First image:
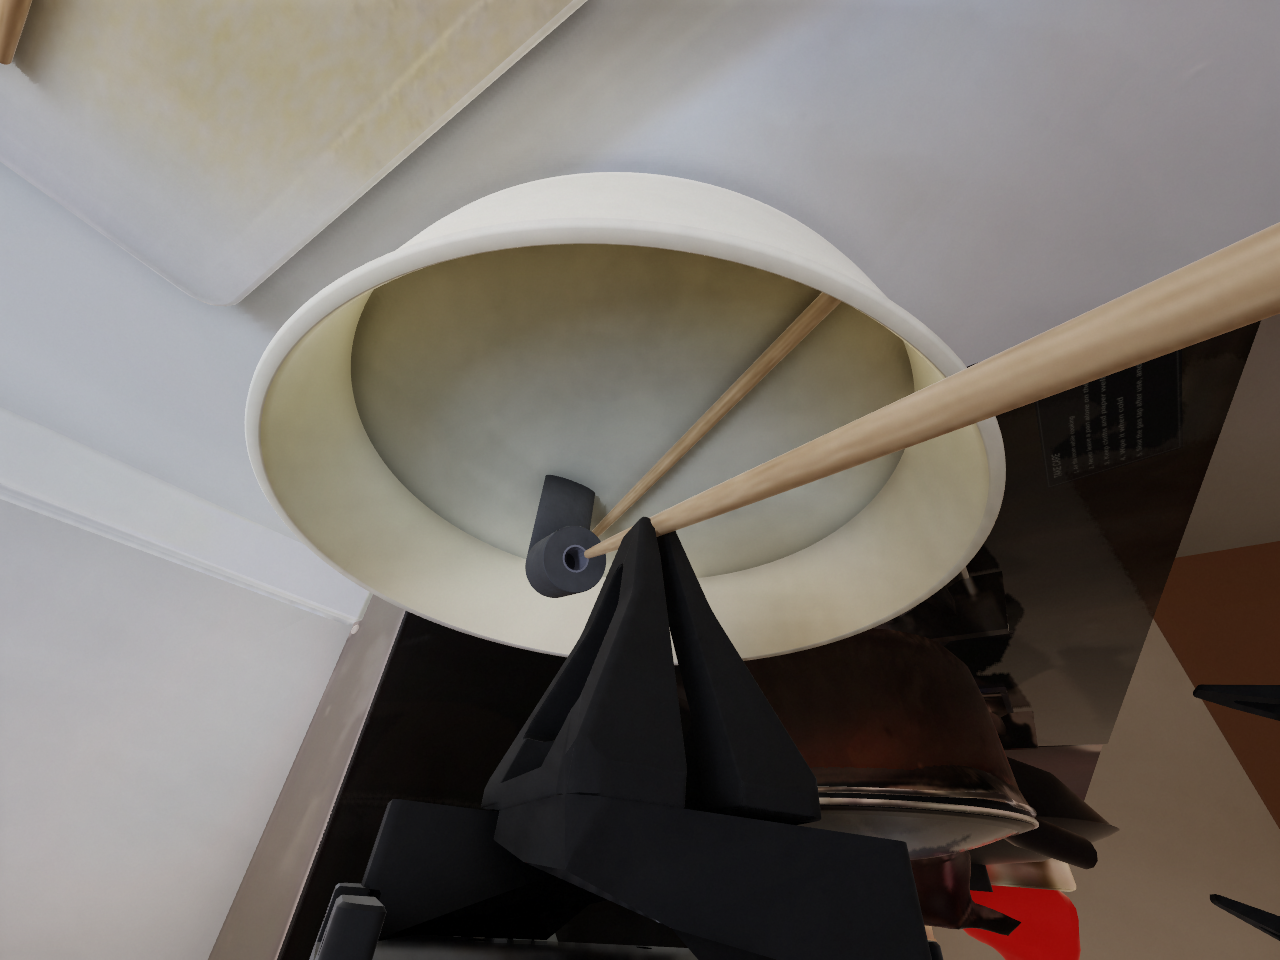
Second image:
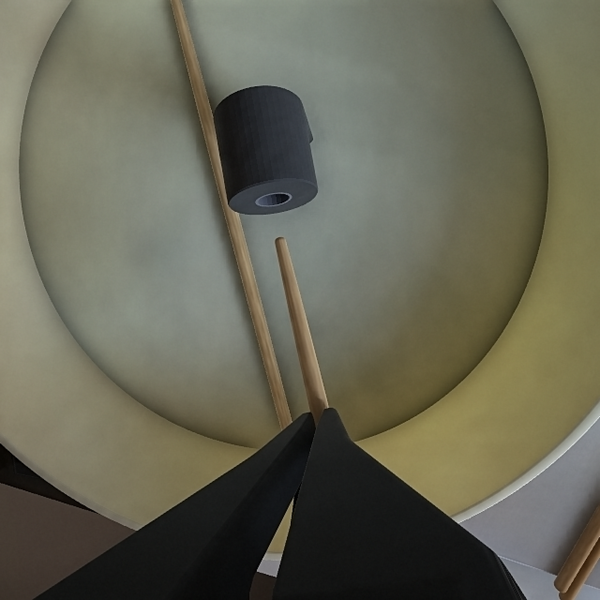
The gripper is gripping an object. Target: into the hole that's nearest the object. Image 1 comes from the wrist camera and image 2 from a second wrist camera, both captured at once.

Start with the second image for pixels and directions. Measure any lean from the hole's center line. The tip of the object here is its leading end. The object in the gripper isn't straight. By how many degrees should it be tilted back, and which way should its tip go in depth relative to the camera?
3°, tip toward the camera
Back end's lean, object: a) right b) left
a
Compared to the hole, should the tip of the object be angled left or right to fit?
Right.
